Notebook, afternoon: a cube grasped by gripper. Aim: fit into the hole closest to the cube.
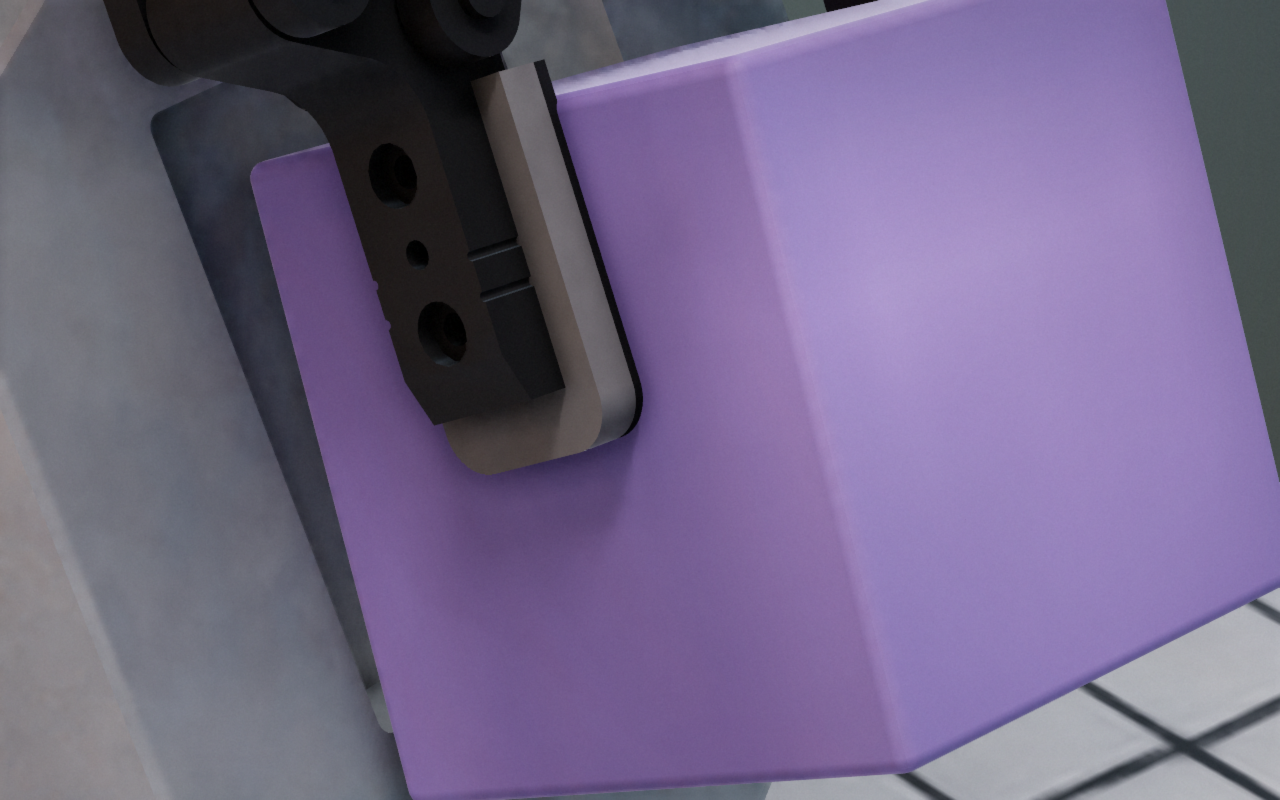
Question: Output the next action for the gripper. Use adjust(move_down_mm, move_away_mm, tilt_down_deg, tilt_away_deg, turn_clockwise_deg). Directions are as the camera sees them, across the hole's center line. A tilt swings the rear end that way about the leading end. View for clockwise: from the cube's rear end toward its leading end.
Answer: adjust(-12.0, 0.4, -1, 0, -8)
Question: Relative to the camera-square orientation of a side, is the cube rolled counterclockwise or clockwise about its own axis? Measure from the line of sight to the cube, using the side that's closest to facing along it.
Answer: Counterclockwise
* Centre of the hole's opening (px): [482, 313]
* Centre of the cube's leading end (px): [546, 410]
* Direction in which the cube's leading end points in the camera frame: [-0.72, 0.11, 0.68]
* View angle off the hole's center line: 45°
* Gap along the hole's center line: 7.6 mm
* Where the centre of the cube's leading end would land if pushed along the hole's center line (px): [499, 418]
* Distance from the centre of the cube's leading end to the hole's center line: 12.0 mm
